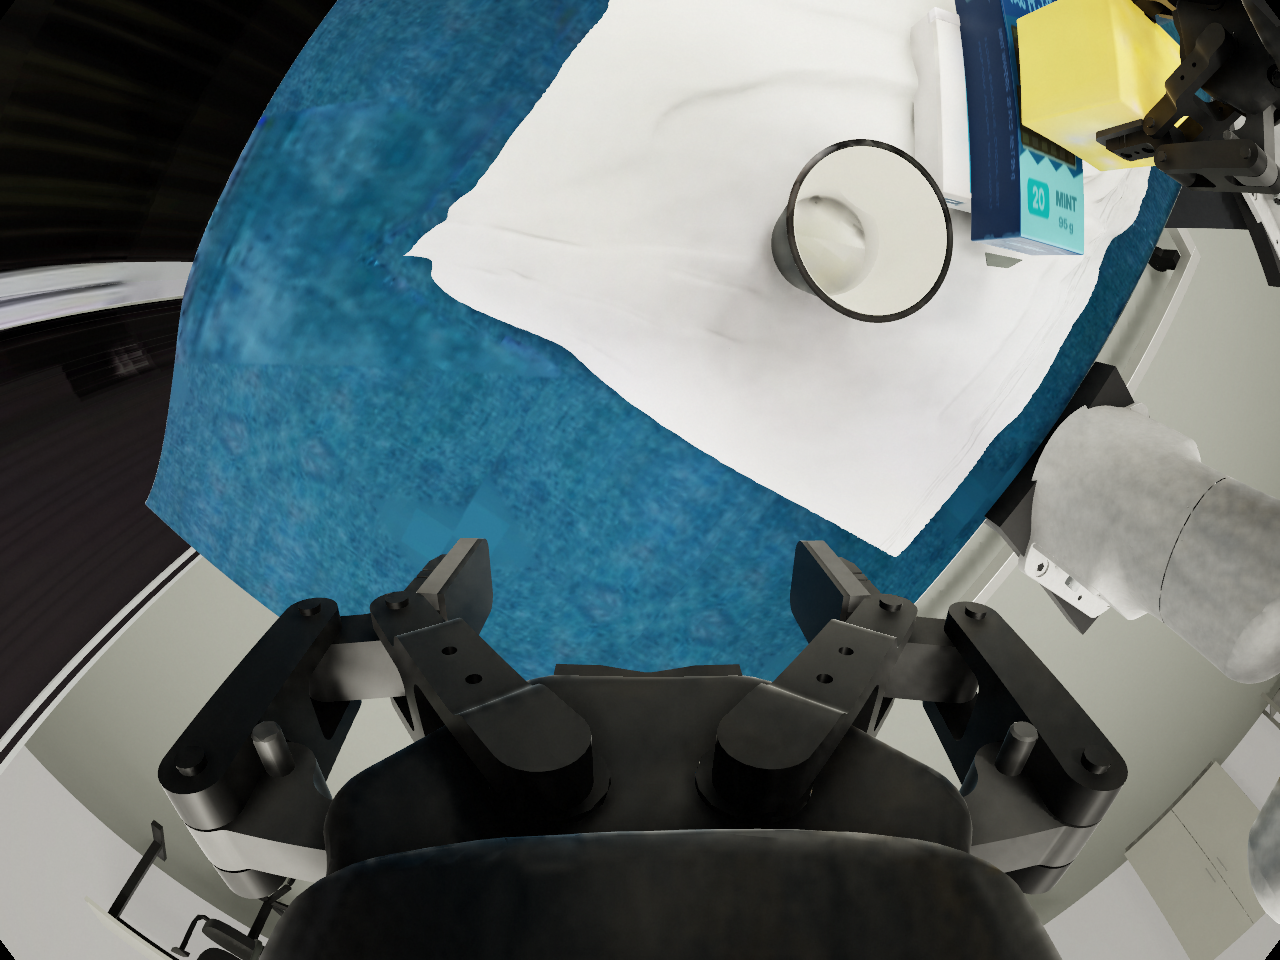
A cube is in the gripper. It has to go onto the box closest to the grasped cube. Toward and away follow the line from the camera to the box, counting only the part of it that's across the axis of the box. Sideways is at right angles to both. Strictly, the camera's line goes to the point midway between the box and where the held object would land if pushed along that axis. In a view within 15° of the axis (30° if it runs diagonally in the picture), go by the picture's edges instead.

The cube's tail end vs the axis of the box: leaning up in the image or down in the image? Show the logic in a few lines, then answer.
Leading end at (1062, 95)
30 mm back along its center line: (1099, 84)
If it were straight, that would be at (1097, 83)
The difference has a component of 2.1 px down in the image
At about 1.93 px/mm, that's 2.1 / 1.93 = 1.1 mm
Its tail end leans asin(1.1 / 30) = 2° that way, so its leading end points up in the image
Answer: Down

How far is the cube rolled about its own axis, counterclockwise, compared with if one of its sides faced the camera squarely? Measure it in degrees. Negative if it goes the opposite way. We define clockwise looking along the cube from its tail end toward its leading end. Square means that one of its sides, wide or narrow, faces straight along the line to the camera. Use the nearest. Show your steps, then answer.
Across its leading end, its midline runs from (1058, 46) to (1063, 149)
Square to the camera, that would run from (1034, 39) to (1085, 152)
So it's rolled about 36° clockwise
Answer: -36

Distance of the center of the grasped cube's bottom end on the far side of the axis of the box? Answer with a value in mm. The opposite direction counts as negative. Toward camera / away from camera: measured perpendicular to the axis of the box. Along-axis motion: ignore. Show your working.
Leading end at (1062, 95), box at (1047, 93)
Gap along the axis ≈ 10.7 mm
Pushed straight on, it lands at (1050, 99)
Its miss has a component of 0.2 px away from the camera
Scale that way ≈ 1.01 px/mm
Offset = 0.2 / 1.01 = 0.2 mm
Answer: 0.2

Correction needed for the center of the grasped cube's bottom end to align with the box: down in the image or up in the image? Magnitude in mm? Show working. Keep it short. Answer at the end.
Leading end at (1062, 95), box at (1047, 93)
Gap along the axis ≈ 10.7 mm
Pushed straight on, it lands at (1050, 99)
Its miss has a component of 6.6 px down in the image
Scale that way ≈ 1.74 px/mm
Offset = 6.6 / 1.74 = 3.8 mm
Answer: 3.8 mm up

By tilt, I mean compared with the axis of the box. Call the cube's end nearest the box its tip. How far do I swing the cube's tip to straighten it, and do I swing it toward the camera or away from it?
4°, away from the camera

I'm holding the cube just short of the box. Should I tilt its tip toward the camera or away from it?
Away from the camera.

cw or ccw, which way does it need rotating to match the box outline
ccw
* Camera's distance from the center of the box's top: 36.9 cm
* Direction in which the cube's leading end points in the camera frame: [-0.09, -0.32, 0.94]
